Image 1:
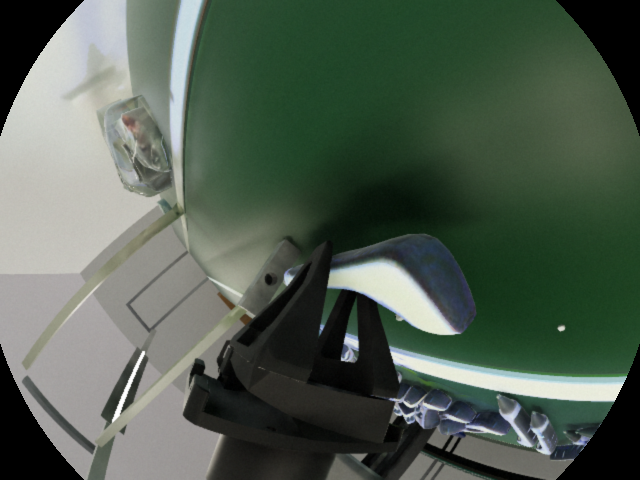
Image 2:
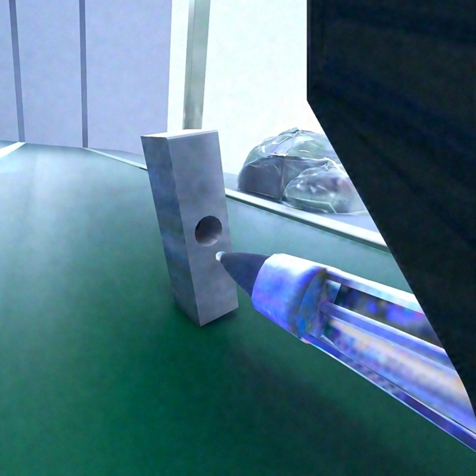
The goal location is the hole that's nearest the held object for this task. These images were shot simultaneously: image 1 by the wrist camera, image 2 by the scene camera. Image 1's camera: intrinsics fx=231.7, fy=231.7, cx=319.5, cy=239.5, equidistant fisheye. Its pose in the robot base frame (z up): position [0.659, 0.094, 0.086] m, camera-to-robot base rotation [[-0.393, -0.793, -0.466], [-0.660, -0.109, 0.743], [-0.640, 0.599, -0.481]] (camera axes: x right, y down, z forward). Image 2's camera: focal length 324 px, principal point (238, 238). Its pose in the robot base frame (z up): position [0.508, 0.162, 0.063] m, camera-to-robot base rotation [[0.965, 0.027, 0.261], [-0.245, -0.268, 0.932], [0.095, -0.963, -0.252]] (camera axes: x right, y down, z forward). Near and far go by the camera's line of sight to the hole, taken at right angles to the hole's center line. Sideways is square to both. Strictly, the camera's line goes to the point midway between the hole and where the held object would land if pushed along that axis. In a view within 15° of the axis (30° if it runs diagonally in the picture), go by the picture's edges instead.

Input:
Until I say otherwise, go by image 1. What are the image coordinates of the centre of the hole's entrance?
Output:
(271, 279)

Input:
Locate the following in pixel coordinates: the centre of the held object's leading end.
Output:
(284, 281)

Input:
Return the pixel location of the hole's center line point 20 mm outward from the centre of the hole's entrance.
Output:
(276, 278)

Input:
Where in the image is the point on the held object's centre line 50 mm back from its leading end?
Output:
(302, 278)

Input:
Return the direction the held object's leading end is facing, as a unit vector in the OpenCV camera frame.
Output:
[-0.43, 0.20, 0.88]

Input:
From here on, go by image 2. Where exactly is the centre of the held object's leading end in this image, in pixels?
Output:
(218, 255)

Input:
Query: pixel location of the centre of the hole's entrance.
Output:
(208, 231)

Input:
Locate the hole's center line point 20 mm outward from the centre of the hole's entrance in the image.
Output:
(234, 243)

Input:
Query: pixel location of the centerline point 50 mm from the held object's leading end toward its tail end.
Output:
(319, 304)

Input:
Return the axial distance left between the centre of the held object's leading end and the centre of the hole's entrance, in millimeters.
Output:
20 mm

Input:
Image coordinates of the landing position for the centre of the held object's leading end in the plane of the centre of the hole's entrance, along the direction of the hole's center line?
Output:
(193, 241)

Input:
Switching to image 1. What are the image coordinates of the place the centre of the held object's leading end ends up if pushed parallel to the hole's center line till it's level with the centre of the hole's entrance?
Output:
(278, 281)

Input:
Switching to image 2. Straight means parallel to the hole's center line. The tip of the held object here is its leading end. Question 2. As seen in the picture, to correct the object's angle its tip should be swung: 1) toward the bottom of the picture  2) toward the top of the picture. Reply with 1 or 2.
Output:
2

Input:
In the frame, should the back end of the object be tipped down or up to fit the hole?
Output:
down

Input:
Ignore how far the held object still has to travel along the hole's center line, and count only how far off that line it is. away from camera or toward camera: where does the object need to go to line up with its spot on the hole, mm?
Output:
away from camera, 5 mm

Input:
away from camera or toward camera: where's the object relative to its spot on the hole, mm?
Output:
toward camera, 5 mm
